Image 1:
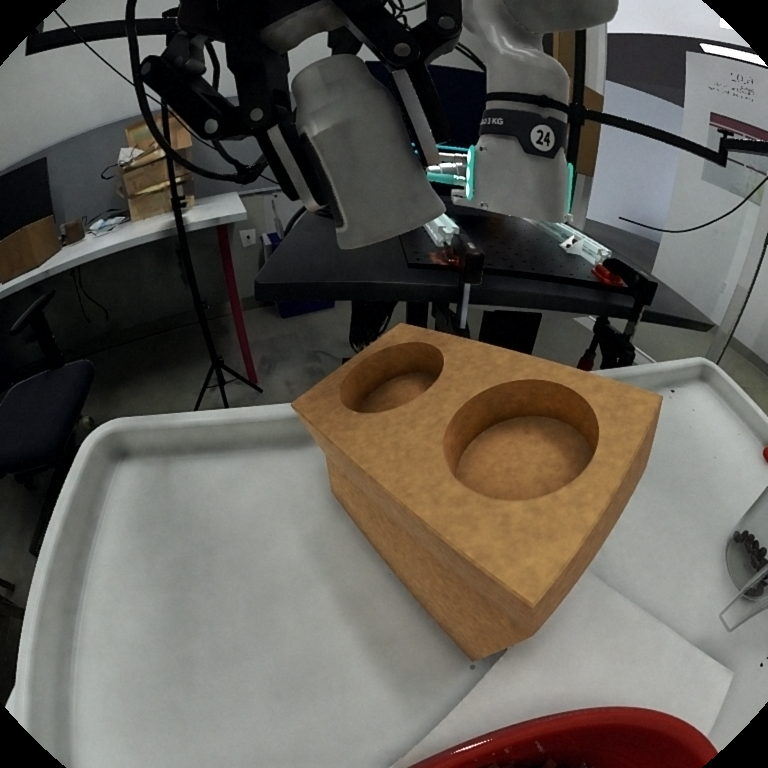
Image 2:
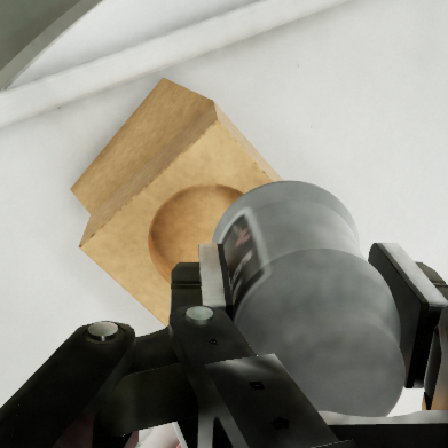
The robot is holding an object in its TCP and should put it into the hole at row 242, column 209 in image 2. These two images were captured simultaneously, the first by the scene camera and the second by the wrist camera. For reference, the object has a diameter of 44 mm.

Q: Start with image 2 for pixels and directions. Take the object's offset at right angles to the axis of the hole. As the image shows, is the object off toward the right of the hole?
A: Yes
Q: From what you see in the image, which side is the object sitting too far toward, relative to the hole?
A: The right
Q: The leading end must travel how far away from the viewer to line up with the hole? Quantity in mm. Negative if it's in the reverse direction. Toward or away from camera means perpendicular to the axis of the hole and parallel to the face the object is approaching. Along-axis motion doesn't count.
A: 14.0
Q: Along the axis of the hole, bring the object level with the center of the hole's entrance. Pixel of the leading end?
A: (263, 194)
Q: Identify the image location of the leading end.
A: (283, 251)
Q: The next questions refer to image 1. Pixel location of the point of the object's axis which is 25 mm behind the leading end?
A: (368, 169)
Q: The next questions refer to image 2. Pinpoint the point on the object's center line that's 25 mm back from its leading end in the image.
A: (298, 289)
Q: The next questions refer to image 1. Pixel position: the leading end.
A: (392, 227)
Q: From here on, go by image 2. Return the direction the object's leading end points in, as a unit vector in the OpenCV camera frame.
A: [-0.06, -0.44, 0.89]
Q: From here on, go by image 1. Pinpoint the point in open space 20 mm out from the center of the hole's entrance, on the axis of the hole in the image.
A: (371, 333)
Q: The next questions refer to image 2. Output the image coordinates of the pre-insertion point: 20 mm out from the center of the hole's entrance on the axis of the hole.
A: (211, 264)
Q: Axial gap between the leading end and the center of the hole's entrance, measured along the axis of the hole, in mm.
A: 52.9 mm
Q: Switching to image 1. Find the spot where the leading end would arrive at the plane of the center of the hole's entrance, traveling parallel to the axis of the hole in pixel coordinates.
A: (434, 338)
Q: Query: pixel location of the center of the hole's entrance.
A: (390, 373)
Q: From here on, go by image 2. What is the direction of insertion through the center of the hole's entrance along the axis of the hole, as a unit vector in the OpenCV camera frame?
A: [-0.04, -0.45, 0.89]
